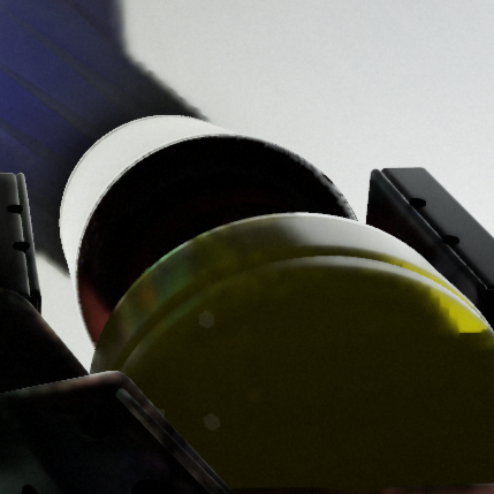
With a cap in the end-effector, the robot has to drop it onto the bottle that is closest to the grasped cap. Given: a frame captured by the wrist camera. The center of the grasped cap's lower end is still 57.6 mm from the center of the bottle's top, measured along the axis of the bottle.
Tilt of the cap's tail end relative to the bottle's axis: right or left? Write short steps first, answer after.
Leading end at (279, 389)
10 mm back along its center line: (306, 445)
If it were straight, that would be at (302, 418)
The difference has a component of 5.6 px right
At about 10.7 px/mm, that's 5.6 / 10.7 = 0.5 mm
Its tail end leans asin(0.5 / 10) = 3° that way, so its leading end points left
Answer: Right
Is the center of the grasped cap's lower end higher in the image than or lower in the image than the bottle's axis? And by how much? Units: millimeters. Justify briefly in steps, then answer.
Leading end at (279, 389), bottle at (249, 309)
Gap along the axis ≈ 57.6 mm
Pushed straight on, it lands at (196, 286)
Its miss has a component of 22.0 px up in the image
Scale that way ≈ 6.59 px/mm
Offset = 22.0 / 6.59 = 3.3 mm
Answer: Higher, 3.3 mm
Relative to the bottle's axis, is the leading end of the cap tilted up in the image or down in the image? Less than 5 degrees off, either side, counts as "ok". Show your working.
Leading end at (279, 389)
10 mm back along its center line: (306, 445)
If it were straight, that would be at (302, 418)
The difference has a component of 28.4 px down in the image
At about 10.4 px/mm, that's 28.4 / 10.4 = 2.7 mm
Its tail end leans asin(2.7 / 10) = 16° that way, so its leading end points up in the image
Answer: Up
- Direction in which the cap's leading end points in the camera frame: [0.00, -0.32, 0.95]
